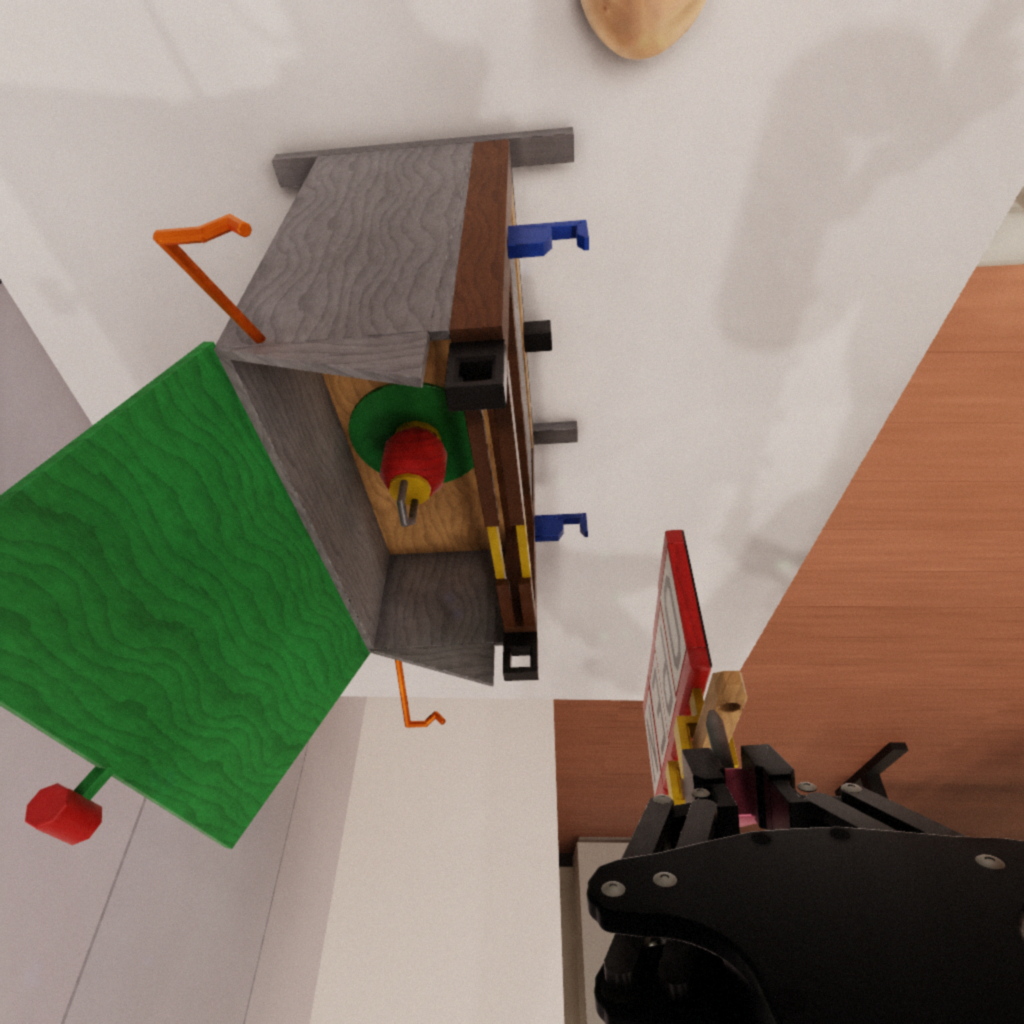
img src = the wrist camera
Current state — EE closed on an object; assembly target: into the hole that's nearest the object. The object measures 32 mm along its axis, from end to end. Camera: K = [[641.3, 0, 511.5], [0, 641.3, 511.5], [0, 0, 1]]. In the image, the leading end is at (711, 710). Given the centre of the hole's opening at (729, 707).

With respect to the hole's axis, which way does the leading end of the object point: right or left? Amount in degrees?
Left, 2°
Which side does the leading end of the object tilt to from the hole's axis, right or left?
Left
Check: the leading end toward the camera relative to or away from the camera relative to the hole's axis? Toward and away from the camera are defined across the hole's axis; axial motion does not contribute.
Toward
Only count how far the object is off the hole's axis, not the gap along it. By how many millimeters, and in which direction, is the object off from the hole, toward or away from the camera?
4.6 mm toward the camera
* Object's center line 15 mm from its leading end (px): (723, 760)
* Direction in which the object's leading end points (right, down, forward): [-0.04, -0.78, 0.62]
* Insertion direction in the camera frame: [0.01, -0.75, 0.66]
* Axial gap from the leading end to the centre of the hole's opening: 2.3 mm
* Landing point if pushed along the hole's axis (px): (710, 703)
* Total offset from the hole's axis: 7.2 mm
